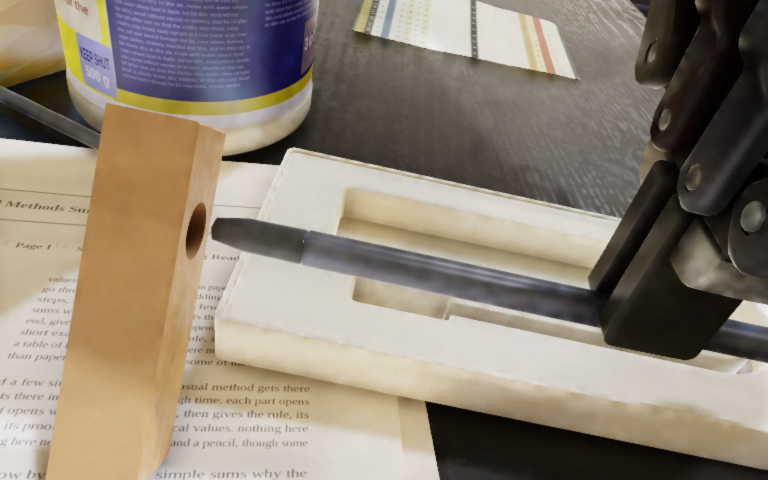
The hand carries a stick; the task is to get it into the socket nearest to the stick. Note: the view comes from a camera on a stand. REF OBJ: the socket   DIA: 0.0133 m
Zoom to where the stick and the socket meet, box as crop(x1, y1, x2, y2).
crop(150, 140, 310, 300)
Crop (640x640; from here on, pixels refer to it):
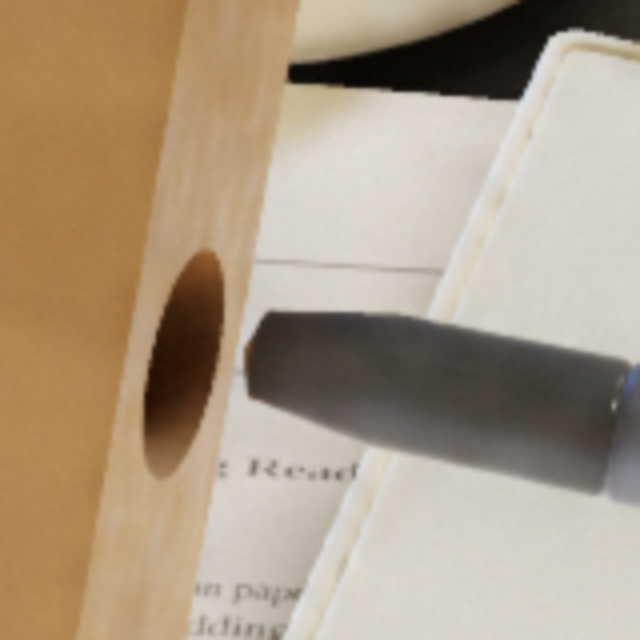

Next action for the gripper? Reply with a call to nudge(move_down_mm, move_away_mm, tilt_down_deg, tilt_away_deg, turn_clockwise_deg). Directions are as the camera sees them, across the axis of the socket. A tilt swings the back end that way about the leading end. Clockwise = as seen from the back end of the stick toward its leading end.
nudge(1.4, 0.8, -1, -1, 0)

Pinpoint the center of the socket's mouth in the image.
[185, 364]

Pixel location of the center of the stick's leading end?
[242, 350]

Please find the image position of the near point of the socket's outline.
[150, 358]

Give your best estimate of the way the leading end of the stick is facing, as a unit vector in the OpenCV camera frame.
[-0.98, -0.21, -0.05]

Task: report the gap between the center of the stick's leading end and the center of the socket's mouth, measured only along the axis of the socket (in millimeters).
3.2

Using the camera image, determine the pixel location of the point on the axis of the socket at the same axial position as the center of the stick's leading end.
[241, 375]

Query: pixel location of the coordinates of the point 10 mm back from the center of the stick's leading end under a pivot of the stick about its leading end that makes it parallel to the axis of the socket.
[418, 385]

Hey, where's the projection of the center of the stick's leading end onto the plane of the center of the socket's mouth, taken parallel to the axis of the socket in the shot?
[186, 339]
